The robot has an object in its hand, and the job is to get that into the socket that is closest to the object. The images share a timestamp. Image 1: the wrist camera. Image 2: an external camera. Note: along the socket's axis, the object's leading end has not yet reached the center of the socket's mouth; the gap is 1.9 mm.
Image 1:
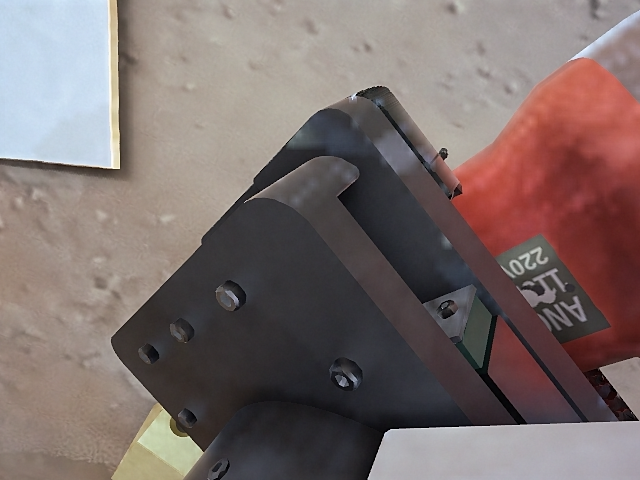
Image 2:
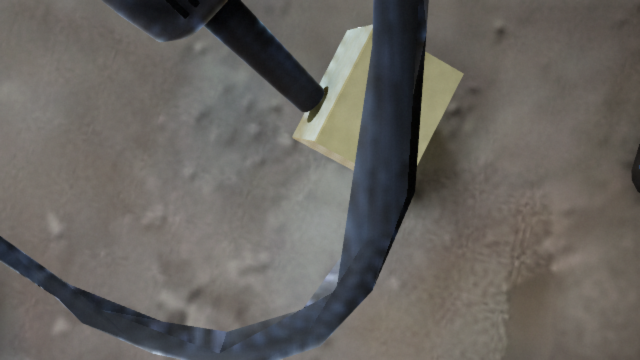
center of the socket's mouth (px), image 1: (182, 424)
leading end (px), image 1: (185, 422)
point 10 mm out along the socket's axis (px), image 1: (190, 414)
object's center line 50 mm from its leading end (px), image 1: (232, 398)
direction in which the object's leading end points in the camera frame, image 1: [-0.67, 0.50, 0.55]
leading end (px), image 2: (313, 101)
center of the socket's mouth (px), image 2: (317, 104)
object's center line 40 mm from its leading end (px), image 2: (237, 27)
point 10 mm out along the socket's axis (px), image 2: (294, 91)
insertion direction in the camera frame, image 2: [0.86, 0.45, 0.25]
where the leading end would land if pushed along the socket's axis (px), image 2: (317, 103)
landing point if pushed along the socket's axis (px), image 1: (183, 423)
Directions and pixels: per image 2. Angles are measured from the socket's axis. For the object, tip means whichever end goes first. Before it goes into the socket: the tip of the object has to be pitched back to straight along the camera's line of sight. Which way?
Toward the lens
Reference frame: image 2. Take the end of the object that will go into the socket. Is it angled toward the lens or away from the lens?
Away from the lens
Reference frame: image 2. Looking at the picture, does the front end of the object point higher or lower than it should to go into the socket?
lower
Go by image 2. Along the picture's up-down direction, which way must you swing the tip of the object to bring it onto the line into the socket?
Upward
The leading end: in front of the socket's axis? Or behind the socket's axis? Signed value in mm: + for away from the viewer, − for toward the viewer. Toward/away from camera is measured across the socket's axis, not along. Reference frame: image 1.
0.3
